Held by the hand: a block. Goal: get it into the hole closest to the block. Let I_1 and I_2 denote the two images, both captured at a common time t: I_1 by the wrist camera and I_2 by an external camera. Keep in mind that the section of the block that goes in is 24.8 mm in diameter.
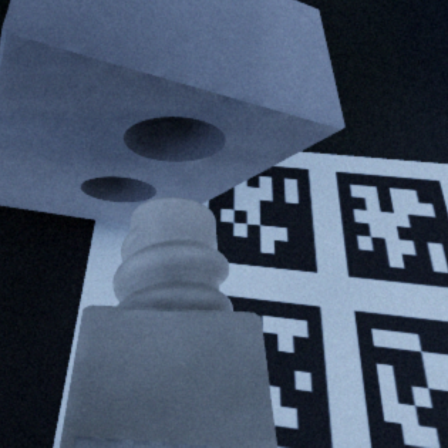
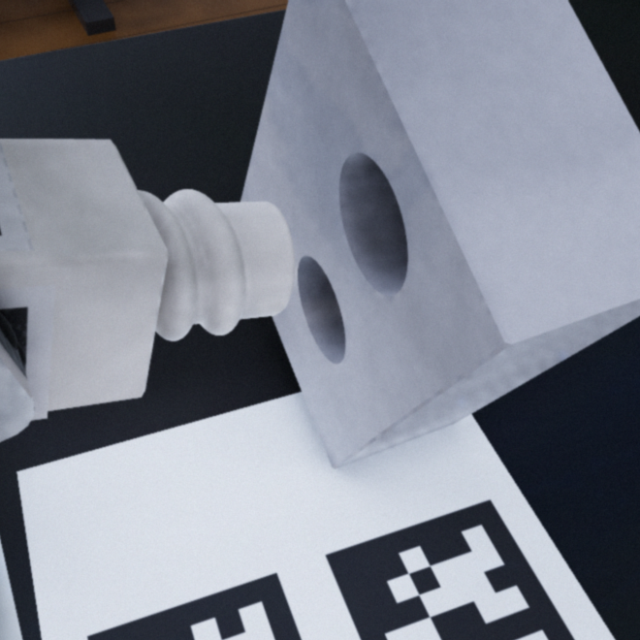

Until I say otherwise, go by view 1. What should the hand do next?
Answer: Swing the block's back end 15° away from the camera, pivoting on its leading end. Shift the block 1 mm toward the camera. Then push it straight in.
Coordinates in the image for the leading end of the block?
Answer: (173, 219)
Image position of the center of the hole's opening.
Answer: (174, 141)
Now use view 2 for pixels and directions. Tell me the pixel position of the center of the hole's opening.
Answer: (371, 225)
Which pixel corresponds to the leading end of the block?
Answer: (269, 258)
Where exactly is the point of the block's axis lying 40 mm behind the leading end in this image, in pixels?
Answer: (34, 275)
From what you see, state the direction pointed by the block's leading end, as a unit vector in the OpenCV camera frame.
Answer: [0.88, -0.12, 0.46]
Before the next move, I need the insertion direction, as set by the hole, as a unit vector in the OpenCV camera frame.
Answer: [0.91, -0.30, 0.28]
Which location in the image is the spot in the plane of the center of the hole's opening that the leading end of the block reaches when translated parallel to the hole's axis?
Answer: (371, 229)
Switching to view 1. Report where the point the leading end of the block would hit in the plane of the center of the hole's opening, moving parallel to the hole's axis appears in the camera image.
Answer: (174, 143)
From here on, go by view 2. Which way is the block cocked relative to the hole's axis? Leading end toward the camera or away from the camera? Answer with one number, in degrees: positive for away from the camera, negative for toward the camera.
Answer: +10
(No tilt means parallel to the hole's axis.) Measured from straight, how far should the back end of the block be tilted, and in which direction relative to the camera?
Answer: 10°, away from the camera
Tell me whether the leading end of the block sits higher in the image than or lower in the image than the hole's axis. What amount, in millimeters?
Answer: Lower, 1 mm
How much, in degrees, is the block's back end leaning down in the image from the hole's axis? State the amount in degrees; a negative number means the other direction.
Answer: -11
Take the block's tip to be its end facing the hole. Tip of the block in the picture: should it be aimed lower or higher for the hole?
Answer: higher
